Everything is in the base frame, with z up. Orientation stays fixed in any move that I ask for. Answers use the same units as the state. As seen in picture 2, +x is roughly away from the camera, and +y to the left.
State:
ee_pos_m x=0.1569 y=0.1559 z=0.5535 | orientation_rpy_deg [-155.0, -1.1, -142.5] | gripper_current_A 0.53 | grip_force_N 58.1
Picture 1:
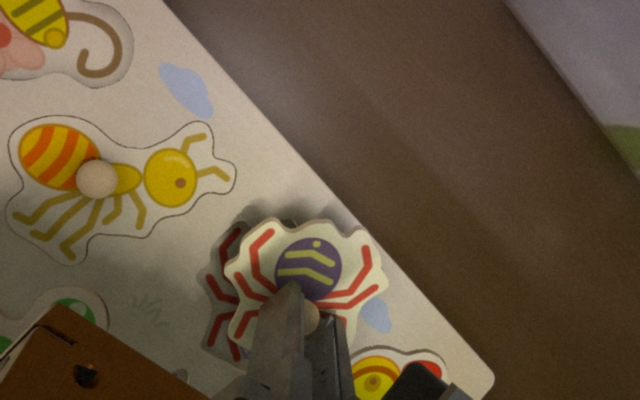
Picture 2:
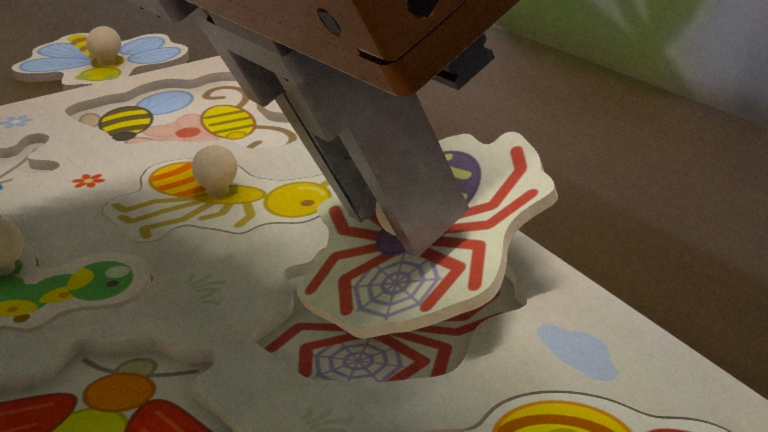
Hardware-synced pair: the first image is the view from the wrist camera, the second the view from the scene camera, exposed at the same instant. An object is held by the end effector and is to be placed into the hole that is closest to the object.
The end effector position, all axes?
x=0.1569 y=0.1559 z=0.5535

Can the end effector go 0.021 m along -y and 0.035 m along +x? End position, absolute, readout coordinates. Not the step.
x=0.1919 y=0.1349 z=0.5535
